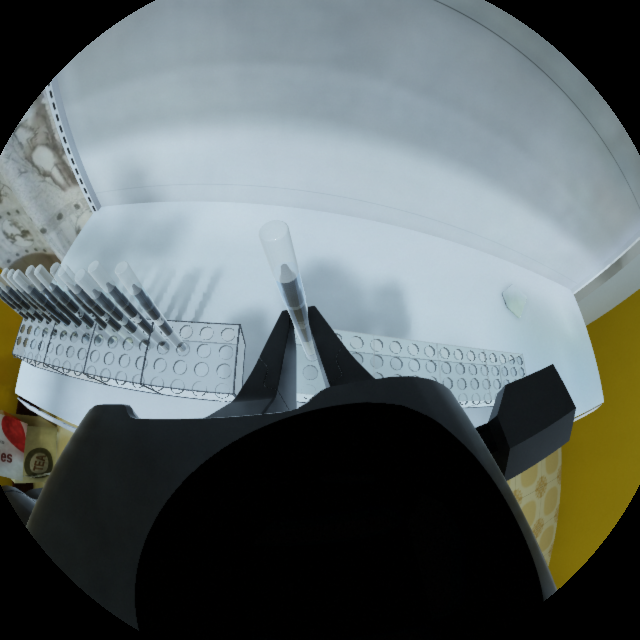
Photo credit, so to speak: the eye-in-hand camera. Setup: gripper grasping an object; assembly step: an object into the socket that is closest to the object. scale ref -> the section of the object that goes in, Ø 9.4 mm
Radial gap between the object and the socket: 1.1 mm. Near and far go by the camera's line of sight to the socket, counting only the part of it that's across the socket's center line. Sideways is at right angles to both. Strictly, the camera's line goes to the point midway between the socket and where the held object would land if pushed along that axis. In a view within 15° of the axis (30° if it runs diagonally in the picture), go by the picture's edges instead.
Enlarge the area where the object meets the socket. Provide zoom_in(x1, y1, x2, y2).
zoom_in(260, 290, 360, 390)
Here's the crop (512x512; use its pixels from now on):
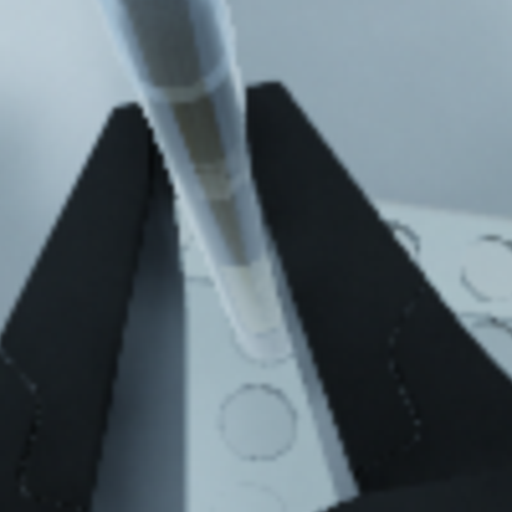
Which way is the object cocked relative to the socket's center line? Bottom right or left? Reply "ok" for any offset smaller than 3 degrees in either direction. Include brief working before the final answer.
Bottom at (269, 331)
50 mm back along its center line: (228, 205)
If it were straight, that would be at (327, 193)
The difference has a component of 86.9 px left
At about 8.68 px/mm, that's 86.9 / 8.68 = 10.0 mm
Its upper end leans asin(10.0 / 50) = 12° that way, so its bottom points right
Answer: Right
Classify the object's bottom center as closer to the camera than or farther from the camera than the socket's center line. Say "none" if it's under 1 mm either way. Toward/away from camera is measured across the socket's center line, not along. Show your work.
Bottom at (269, 331), socket at (266, 328)
Gap along the axis ≈ 7.8 mm
Pushed straight in, it lands at (262, 346)
Its miss has a component of 19.0 px closer to the camera
Scale that way ≈ 5.95 px/mm
Offset = 19.0 / 5.95 = 3.2 mm
Answer: Closer
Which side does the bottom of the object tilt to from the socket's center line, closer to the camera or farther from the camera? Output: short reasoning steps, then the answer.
Bottom at (269, 331)
50 mm back along its center line: (228, 205)
If it were straight, that would be at (327, 193)
The difference has a component of 45.0 px closer to the camera
At about 7.81 px/mm, that's 45.0 / 7.81 = 5.8 mm
Its upper end leans asin(5.8 / 50) = 7° that way, so its bottom points farther from the camera
Answer: Farther
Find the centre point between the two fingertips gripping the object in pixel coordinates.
(196, 128)
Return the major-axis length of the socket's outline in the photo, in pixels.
73
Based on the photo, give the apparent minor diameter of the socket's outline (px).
68
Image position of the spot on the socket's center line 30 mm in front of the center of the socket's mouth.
(295, 257)
